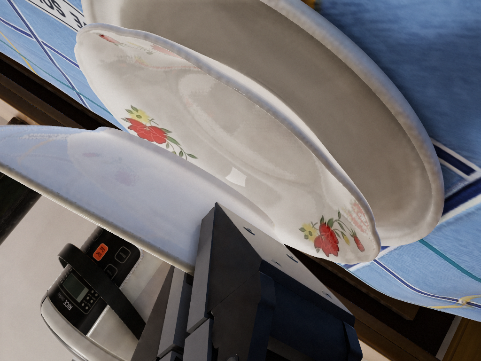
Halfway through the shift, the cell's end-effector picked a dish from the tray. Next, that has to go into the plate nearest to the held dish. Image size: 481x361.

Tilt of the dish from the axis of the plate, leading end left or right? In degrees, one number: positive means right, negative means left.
-7

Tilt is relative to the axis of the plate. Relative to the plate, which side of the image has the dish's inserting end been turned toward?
Left

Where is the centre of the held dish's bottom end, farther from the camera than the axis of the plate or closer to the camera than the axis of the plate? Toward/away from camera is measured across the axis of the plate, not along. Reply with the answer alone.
closer

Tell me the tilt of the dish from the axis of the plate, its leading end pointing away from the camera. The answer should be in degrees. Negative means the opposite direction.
-1

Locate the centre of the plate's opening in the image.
(217, 167)

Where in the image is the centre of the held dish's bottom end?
(186, 183)

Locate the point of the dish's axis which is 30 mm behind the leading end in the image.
(154, 239)

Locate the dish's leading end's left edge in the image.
(96, 133)

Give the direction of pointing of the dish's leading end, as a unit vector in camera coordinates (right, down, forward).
[0.46, -0.86, 0.23]

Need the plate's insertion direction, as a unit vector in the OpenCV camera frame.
[0.56, -0.79, 0.27]

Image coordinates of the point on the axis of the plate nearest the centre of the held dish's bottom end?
(195, 197)

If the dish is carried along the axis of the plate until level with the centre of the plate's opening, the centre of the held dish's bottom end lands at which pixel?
(211, 151)
